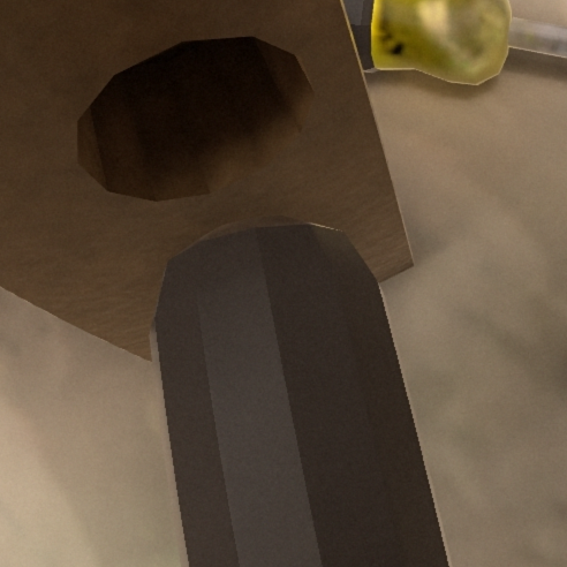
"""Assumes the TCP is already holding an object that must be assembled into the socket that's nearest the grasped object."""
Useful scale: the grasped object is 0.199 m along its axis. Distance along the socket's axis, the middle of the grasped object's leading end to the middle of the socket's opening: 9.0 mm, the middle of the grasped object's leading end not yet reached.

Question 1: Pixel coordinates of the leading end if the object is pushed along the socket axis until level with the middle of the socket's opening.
(225, 172)
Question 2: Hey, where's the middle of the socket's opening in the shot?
(198, 129)
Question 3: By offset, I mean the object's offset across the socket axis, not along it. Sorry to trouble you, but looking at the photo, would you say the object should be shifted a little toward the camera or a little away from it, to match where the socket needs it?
toward
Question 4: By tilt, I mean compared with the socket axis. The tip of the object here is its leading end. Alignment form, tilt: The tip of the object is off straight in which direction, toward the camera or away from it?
The tip is off straight by 4° toward the camera.
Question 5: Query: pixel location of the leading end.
(251, 238)
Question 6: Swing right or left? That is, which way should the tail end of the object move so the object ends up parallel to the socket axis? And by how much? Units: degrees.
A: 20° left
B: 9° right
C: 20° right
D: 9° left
B
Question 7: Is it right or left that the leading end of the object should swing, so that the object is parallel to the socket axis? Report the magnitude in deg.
left, 9°
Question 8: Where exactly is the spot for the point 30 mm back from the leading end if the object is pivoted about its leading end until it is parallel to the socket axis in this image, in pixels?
(360, 508)
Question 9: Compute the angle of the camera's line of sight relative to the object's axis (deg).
68°
